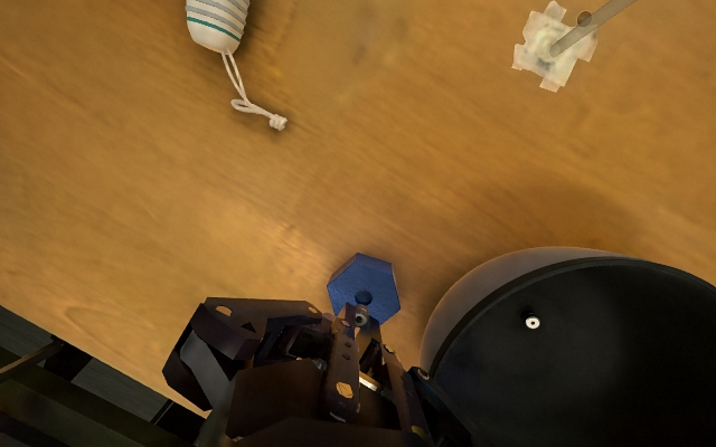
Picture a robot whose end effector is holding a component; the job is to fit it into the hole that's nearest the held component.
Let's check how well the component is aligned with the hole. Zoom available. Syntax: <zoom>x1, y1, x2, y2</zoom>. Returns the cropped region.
<zoom>310, 250, 430, 370</zoom>
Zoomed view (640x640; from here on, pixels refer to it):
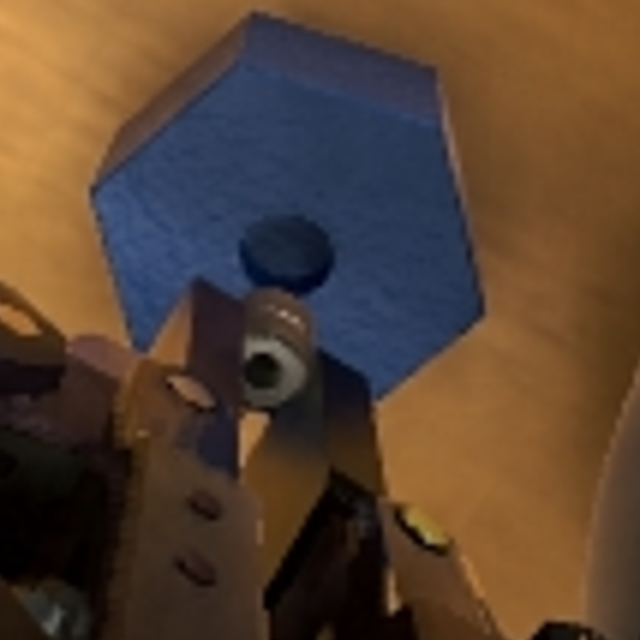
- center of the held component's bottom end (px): [270, 327]
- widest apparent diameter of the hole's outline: 94 px
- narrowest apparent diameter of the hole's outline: 85 px
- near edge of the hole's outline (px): [292, 213]
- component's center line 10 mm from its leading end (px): [262, 372]
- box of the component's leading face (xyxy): [226, 286, 315, 367]
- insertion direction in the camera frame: [0.09, -0.22, 0.97]
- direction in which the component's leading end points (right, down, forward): [0.10, -0.22, 0.97]
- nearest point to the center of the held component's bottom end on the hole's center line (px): [272, 351]
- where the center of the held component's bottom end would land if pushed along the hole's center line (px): [285, 234]

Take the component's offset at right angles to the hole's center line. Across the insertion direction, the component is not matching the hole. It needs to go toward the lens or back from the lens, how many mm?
Back from the lens, 3 mm.

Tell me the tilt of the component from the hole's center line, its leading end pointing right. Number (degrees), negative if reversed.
+1
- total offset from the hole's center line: 3 mm
